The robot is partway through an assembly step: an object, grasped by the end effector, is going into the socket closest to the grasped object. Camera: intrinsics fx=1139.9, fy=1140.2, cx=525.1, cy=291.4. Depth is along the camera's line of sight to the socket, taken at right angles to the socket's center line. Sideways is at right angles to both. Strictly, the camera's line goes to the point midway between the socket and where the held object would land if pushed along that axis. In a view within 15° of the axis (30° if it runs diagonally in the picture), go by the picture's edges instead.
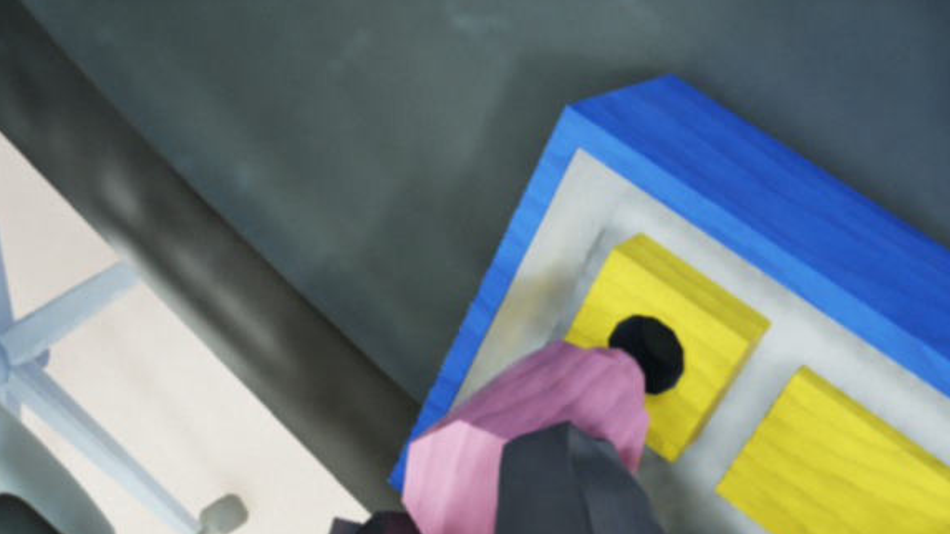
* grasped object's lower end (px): (615, 377)
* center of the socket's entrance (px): (642, 357)
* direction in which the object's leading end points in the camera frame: [0.47, -0.32, 0.82]
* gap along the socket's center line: 16.1 mm
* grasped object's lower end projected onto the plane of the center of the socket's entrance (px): (668, 335)
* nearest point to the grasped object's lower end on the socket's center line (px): (587, 399)
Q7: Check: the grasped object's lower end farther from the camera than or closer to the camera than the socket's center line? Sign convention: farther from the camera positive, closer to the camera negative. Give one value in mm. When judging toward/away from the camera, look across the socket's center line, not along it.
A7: -5.3
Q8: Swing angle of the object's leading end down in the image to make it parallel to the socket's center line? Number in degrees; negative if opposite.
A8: 3
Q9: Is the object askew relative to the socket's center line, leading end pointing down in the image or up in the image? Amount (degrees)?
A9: up, 3 degrees
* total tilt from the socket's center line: 3 degrees
